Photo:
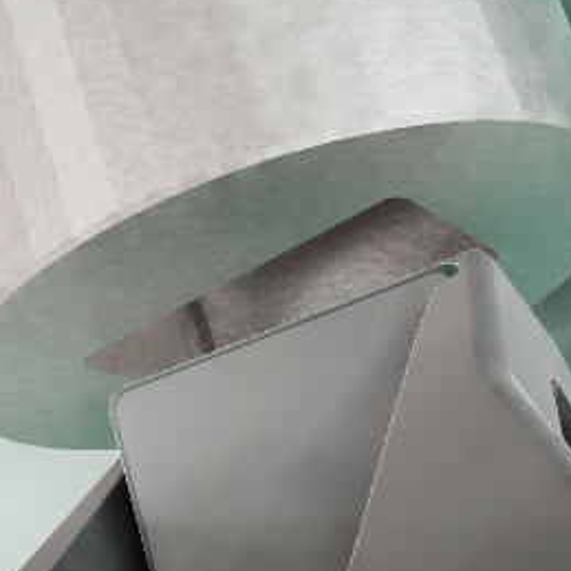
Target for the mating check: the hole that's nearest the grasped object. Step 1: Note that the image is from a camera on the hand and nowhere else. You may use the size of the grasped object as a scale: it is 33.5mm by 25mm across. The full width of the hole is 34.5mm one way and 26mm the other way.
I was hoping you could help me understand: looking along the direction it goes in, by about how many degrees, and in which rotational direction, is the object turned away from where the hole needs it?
10° clockwise

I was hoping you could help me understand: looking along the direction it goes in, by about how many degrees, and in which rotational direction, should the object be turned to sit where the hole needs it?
10° counterclockwise

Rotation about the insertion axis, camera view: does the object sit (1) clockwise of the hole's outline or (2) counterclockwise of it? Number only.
1

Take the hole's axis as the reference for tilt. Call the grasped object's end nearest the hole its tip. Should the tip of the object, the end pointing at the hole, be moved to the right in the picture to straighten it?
No

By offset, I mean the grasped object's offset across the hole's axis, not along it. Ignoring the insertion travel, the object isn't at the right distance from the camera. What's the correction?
Move it farther from the camera.

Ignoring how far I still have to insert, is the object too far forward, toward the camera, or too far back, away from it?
It's too far forward.

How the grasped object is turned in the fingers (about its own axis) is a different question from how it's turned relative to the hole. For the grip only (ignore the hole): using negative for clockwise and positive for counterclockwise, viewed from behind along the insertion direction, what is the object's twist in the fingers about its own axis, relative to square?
-10°

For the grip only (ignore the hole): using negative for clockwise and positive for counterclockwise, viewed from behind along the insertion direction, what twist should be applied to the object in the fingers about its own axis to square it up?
10°
